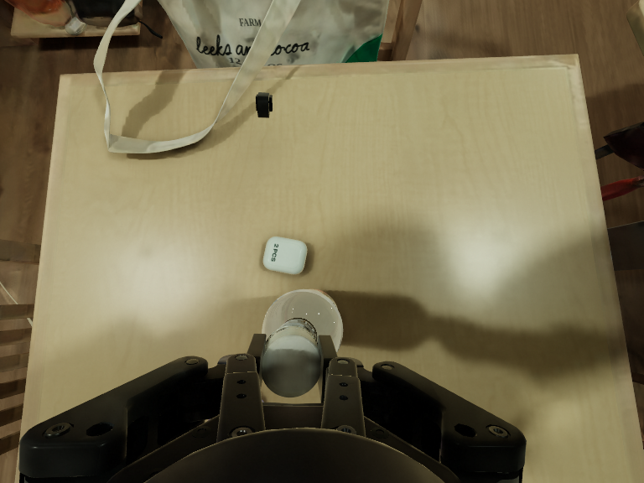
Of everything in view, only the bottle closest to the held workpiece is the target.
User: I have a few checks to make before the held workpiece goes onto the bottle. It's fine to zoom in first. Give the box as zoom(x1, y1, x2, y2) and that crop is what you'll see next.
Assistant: zoom(250, 290, 350, 390)
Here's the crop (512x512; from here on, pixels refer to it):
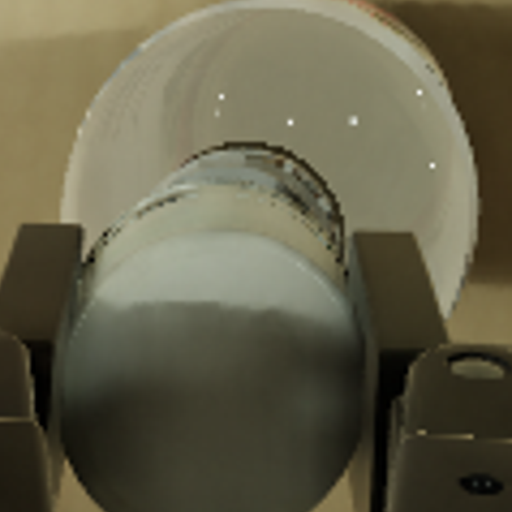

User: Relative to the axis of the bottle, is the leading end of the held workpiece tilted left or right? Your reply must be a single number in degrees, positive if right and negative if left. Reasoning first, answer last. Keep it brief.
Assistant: Leading end at [213, 324]
20 mm back along its center line: [213, 380]
If it were straight, that would be at [188, 366]
The difference has a component of 24.9 px right
At about 10.05 px/mm, that's 24.9 / 10.05 = 2.5 mm
Its tail end leans asin(2.5 / 20) = 7° that way, so its leading end points left
Answer: -7

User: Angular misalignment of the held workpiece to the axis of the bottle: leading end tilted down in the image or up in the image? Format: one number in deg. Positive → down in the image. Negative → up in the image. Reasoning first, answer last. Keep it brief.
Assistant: Leading end at [213, 324]
20 mm back along its center line: [213, 380]
If it were straight, that would be at [188, 366]
The difference has a component of 14.9 px down in the image
At about 10.56 px/mm, that's 14.9 / 10.56 = 1.4 mm
Its tail end leans asin(1.4 / 20) = 4° that way, so its leading end points up in the image
Answer: -4

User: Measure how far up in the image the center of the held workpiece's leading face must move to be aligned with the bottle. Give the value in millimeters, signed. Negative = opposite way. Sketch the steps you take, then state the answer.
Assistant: Leading end at [213, 324], bottle at [227, 272]
Gap along the axis ≈ 13.7 mm
Pushed straight on, it lands at [227, 300]
Its miss has a component of 28.4 px down in the image
Scale that way ≈ 8.63 px/mm
Offset = 28.4 / 8.63 = 3.3 mm
Answer: +3.3
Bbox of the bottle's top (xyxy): [123, 165, 331, 382]
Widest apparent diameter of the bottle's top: 217 px
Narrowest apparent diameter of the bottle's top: 206 px
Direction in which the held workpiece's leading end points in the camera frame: [-0.10, 0.08, 0.99]
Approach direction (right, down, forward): [0.03, 0.15, 0.99]
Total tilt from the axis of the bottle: 8°
